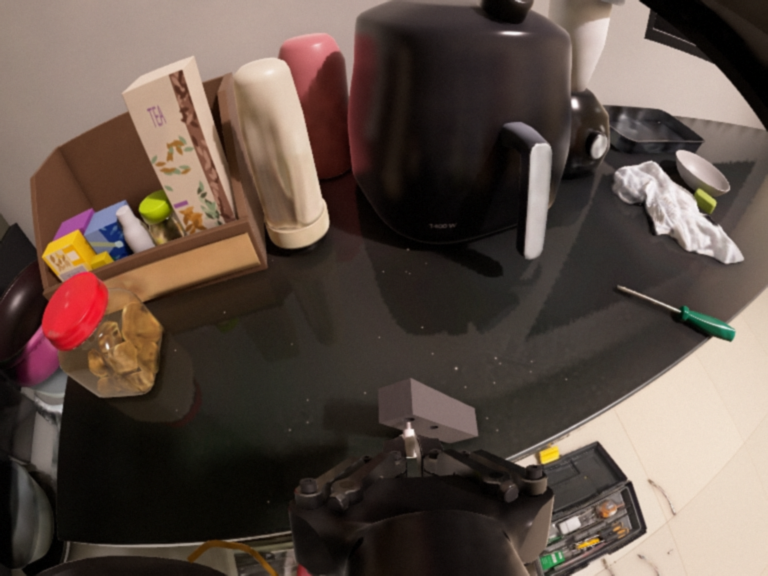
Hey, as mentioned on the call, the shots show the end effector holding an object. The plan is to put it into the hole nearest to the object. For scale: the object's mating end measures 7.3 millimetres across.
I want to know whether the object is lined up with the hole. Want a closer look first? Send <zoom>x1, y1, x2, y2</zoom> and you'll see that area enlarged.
<zoom>350, 390, 450, 490</zoom>
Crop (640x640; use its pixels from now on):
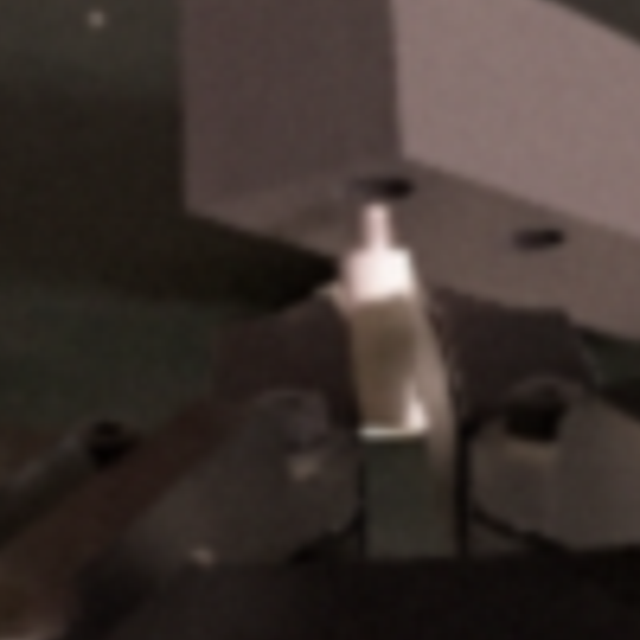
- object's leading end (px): (371, 205)
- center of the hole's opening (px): (373, 190)
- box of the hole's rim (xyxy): [331, 177, 415, 202]
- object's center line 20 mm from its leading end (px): (380, 398)
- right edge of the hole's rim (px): (415, 187)
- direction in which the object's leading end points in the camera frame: [-0.03, -0.87, 0.50]
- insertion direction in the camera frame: [-0.02, -0.78, 0.62]
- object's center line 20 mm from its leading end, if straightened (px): (381, 394)
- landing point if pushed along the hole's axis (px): (370, 190)
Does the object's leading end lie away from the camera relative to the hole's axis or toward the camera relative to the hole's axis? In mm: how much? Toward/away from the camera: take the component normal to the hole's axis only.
Hard to tell from this view: probably between 7 mm toward and 3 mm away. A closer look or another angle would help.
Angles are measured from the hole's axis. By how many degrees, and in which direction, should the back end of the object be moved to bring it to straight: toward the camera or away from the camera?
8.7°, toward the camera
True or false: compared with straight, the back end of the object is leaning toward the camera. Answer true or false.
false
